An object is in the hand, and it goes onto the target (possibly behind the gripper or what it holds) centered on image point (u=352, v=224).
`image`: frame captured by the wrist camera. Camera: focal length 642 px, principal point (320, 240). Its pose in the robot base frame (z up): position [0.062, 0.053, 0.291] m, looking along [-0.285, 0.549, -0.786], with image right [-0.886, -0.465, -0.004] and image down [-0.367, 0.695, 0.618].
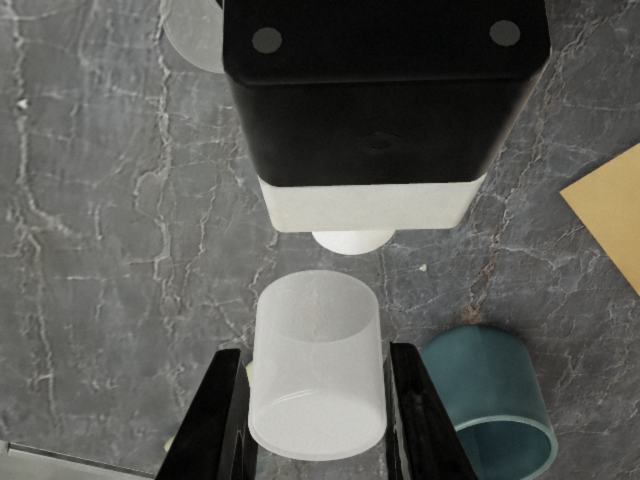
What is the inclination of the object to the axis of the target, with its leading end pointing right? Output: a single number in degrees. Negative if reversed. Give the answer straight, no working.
0
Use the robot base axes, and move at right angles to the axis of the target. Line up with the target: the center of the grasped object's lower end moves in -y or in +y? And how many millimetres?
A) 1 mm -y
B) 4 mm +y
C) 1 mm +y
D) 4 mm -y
D
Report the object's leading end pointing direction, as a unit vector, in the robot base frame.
[0.07, -0.12, -0.99]
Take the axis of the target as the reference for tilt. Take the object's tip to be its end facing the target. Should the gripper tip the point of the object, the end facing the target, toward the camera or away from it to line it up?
Away from it
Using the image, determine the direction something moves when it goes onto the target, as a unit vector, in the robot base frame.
[0.00, 0.00, -1.00]
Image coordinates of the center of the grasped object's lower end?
(317, 309)
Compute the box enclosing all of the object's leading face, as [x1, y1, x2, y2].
[257, 269, 378, 344]
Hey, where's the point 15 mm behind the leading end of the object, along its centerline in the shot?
(317, 370)
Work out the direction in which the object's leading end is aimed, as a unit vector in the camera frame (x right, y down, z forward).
[0.00, -0.72, 0.69]
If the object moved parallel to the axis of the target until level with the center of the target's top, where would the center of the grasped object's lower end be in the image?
(318, 223)
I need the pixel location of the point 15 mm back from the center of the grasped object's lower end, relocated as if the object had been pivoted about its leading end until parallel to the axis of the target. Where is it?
(317, 364)
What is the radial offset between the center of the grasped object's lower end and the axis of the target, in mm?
8 mm
